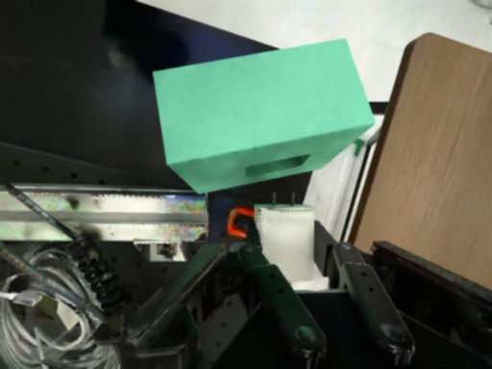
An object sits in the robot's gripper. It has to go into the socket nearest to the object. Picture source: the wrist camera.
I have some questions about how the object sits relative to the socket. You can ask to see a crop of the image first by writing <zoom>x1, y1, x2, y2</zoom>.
<zoom>190, 120, 360, 290</zoom>
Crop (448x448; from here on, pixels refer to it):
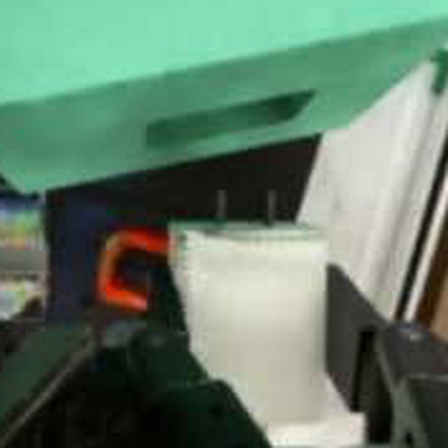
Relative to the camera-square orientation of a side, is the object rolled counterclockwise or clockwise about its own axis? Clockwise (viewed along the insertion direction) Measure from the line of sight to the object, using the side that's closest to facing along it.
clockwise
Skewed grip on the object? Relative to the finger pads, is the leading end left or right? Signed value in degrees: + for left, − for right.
0
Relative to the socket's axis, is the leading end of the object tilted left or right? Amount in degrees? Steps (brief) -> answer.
Leading end at (244, 191)
50 mm back along its center line: (243, 383)
If it were straight, that would be at (294, 389)
The difference has a component of 49.7 px left
At about 4.01 px/mm, that's 49.7 / 4.01 = 12.4 mm
Its rear end leans asin(12.4 / 50) = 14° that way, so its leading end points right
Final answer: 14° right
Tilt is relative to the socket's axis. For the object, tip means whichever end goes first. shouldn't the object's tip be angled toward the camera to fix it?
no
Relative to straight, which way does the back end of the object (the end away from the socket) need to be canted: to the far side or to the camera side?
Camera side
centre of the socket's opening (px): (226, 121)
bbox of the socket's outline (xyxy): [144, 87, 321, 151]
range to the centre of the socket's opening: 15.9 cm
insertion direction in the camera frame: [-0.21, -0.96, 0.20]
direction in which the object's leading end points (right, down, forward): [0.01, -1.00, 0.00]
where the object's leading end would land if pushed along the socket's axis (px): (228, 128)
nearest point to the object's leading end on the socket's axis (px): (242, 187)
